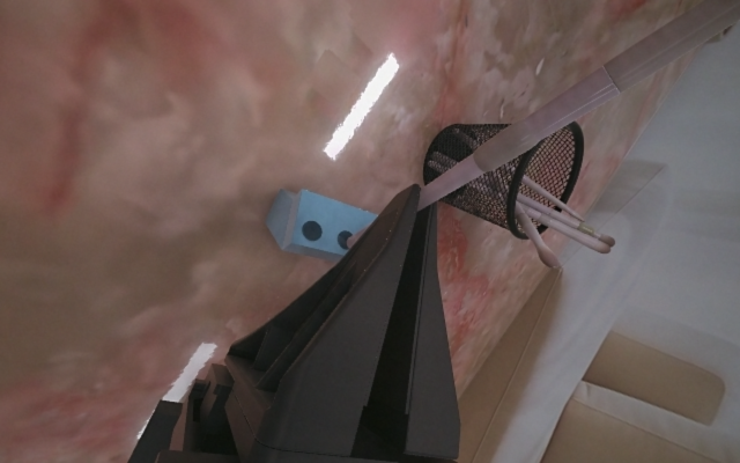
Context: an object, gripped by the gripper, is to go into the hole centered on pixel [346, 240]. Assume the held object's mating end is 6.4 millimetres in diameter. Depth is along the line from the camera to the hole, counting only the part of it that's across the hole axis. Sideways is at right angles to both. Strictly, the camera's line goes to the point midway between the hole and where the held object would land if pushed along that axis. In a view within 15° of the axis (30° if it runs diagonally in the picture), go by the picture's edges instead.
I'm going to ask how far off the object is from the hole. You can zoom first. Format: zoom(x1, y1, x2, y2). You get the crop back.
zoom(270, 200, 390, 320)
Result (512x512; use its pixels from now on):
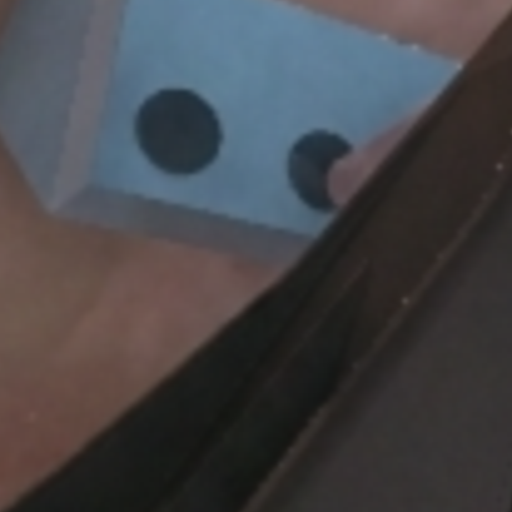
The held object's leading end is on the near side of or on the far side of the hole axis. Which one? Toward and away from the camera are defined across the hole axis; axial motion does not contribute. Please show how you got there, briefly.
Leading end at [339, 191], hole at [325, 171]
Gap along the axis ≈ 12.9 mm
Pushed straight in, it lands at [293, 212]
Its miss has a component of 46.8 px to the near side
Scale that way ≈ 6.51 px/mm
Offset = 46.8 / 6.51 = 7.2 mm
=> near side
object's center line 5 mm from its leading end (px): [360, 177]
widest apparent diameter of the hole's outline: 84 px
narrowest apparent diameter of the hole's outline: 72 px
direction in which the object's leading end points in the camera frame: [-0.56, 0.35, 0.75]
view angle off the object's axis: 36°
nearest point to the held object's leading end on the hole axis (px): [372, 147]
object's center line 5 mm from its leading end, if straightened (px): [359, 182]
